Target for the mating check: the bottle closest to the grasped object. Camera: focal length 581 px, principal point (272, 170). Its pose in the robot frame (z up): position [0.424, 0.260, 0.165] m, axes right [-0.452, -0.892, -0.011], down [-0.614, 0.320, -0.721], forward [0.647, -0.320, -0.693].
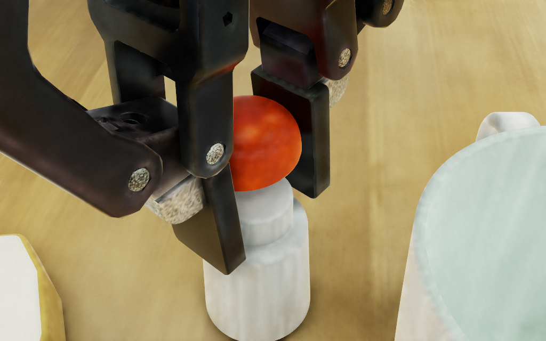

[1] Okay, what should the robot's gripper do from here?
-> Tilt the grasped object's back end 3° right, pivoting on its lower end. Move the grasped object 1.5 mm right and 3.6 mm to the near side. Then guide it straight on.
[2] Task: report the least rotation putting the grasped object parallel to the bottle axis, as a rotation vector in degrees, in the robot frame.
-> [3, -1, 0]
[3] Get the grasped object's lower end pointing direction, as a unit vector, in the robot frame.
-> [-0.03, -0.05, -1.00]
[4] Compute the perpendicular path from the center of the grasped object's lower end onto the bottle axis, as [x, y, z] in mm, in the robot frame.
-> [-3.9, 0.1, 0.0]
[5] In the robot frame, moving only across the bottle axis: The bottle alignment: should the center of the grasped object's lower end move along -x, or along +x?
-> -x
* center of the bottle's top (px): (252, 192)
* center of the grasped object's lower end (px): (245, 152)
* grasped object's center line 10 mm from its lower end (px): (241, 122)
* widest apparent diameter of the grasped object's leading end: 114 px
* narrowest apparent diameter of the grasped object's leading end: 75 px
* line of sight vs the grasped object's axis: 48°
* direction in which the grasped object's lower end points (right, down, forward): [0.07, 0.72, 0.69]
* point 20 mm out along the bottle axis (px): (250, 136)
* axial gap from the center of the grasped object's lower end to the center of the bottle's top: 11.8 mm
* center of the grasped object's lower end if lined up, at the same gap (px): (251, 160)
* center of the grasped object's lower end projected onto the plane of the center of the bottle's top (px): (247, 183)
